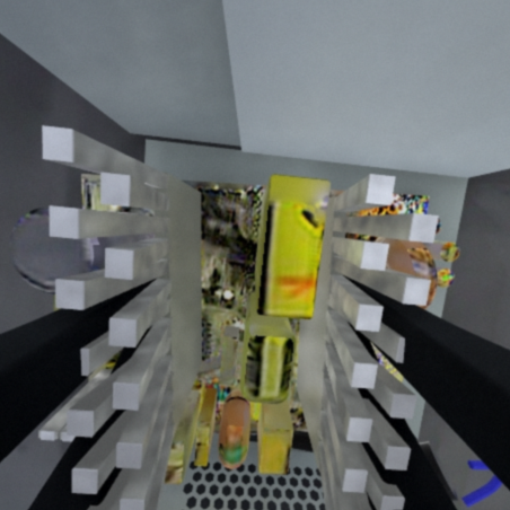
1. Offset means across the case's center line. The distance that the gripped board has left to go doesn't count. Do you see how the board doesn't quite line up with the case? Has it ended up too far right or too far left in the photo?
It's ended up too far left.
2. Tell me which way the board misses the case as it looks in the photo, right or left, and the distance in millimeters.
Left, 18.0 millimeters
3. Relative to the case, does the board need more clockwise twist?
Yes.
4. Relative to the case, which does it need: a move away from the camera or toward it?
away
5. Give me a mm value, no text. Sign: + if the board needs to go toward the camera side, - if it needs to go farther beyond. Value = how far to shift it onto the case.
-5.9
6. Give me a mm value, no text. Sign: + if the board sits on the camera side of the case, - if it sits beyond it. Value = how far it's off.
5.9
